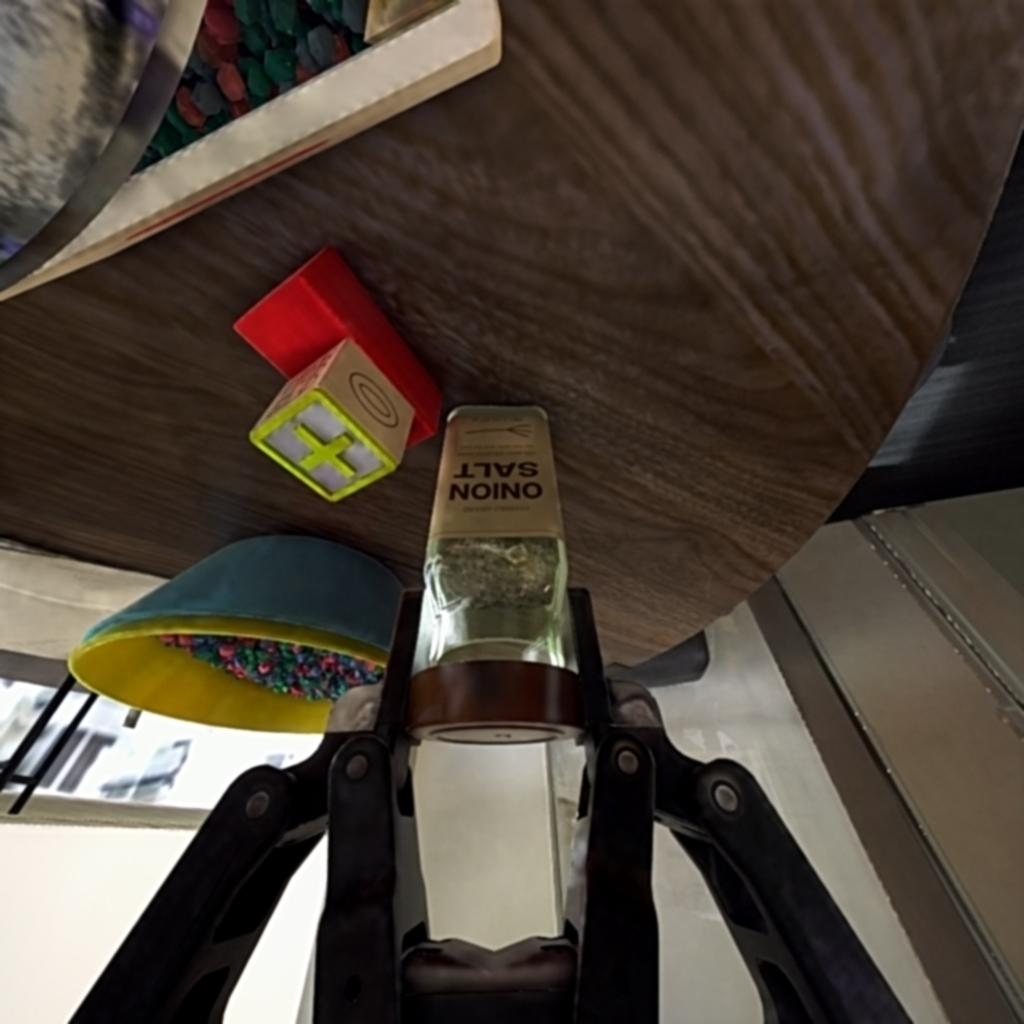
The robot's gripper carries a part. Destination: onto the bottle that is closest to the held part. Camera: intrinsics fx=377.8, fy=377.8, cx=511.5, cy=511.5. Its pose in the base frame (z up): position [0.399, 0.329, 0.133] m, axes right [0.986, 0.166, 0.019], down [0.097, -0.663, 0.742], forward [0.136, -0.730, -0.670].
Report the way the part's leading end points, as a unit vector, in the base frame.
[-0.01, 0.09, -1.00]
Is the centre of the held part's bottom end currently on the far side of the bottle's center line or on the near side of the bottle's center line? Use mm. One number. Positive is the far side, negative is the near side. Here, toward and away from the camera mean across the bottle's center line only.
-4.2
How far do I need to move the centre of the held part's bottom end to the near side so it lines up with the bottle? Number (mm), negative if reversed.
-4.2
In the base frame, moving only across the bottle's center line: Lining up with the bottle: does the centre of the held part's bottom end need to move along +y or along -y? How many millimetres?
4.2 mm -y
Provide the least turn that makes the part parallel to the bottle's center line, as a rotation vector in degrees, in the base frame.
[-5, 0, 0]
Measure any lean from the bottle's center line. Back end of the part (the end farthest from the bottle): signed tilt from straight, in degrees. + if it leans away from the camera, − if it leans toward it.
5°
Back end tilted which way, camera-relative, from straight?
Away from the camera.
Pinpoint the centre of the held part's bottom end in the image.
(497, 683)
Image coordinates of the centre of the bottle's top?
(497, 666)
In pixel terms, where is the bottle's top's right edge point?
(564, 665)
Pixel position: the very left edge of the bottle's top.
(429, 666)
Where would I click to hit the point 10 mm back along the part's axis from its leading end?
(497, 725)
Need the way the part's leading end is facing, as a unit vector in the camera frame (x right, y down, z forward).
[-0.01, -0.80, 0.60]
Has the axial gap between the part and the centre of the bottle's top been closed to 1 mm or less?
No
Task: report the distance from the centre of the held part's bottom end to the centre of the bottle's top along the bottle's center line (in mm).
6.0
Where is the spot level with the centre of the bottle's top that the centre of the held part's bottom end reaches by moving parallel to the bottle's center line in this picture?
(497, 660)
